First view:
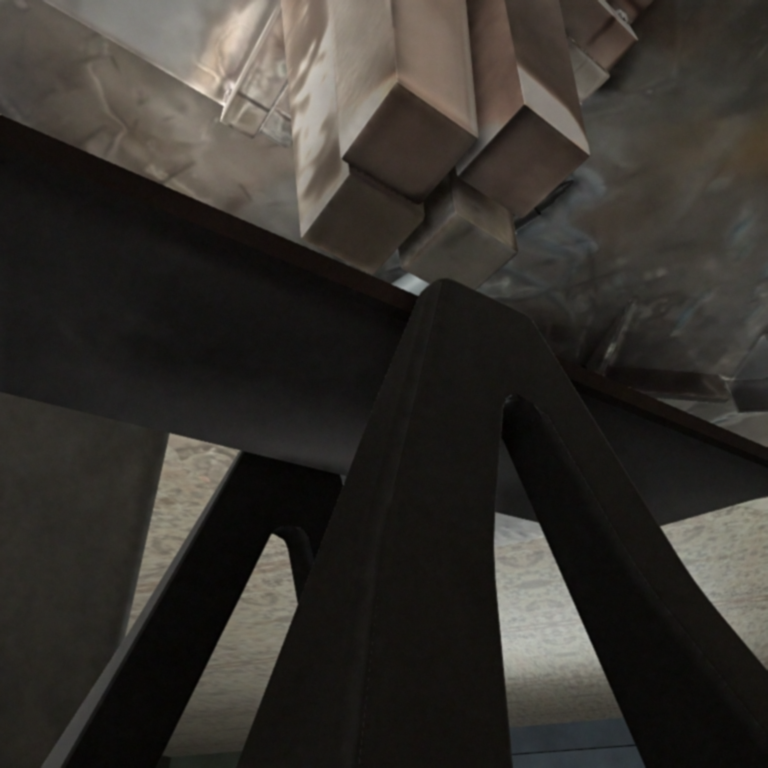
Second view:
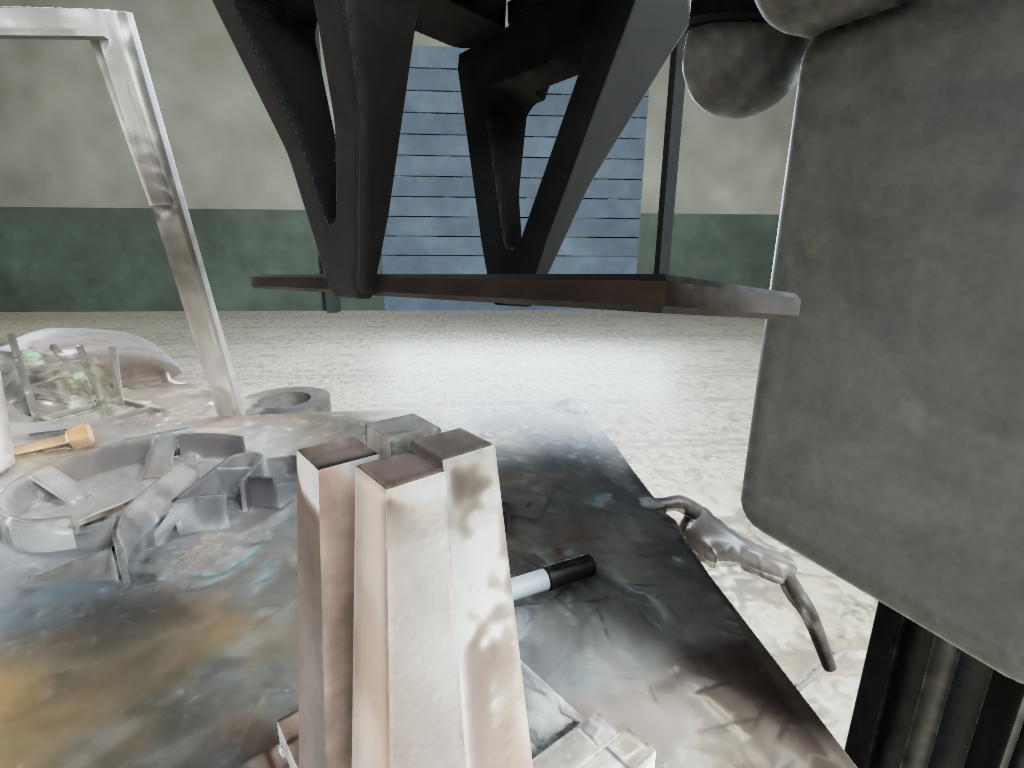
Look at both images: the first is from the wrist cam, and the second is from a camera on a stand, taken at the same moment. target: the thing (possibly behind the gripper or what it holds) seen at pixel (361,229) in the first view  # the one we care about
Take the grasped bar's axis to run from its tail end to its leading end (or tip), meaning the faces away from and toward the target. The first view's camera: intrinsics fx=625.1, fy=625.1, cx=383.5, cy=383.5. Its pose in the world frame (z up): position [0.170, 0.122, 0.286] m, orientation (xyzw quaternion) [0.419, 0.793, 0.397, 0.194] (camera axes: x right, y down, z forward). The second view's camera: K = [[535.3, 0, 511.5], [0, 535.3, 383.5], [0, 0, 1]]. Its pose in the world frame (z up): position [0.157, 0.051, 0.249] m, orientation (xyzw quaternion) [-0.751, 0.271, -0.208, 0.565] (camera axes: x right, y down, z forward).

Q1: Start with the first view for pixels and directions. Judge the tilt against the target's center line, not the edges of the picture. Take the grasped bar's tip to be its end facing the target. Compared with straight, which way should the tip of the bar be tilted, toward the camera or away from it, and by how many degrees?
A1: Away from the camera, 8°

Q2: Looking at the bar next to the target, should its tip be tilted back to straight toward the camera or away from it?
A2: Its tip should be tilted back away from the camera.

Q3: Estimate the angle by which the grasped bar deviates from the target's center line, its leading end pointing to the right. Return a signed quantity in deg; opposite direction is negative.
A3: 1

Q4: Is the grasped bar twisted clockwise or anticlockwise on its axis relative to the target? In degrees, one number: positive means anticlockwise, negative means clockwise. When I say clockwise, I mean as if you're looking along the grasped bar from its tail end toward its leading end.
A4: 1

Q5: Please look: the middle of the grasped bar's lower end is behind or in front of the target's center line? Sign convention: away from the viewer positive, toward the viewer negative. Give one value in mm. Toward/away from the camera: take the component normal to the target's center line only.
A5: -1.7
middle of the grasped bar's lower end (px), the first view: [376, 392]
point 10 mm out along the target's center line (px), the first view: [362, 267]
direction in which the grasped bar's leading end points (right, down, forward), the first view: [-0.01, -0.87, 0.50]
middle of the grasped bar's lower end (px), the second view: [439, 299]
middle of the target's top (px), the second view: [452, 441]
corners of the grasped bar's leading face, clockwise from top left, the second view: [251, 287], [374, 294], [812, 321], [660, 313]
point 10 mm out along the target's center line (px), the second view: [451, 405]
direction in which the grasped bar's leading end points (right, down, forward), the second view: [-0.06, 0.99, 0.15]
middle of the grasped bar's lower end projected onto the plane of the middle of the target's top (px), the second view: [443, 443]
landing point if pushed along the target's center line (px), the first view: [372, 222]

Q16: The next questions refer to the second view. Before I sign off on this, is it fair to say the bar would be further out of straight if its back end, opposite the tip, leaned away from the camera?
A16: Yes

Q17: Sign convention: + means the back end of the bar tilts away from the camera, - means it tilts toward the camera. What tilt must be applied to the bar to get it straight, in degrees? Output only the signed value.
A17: -7
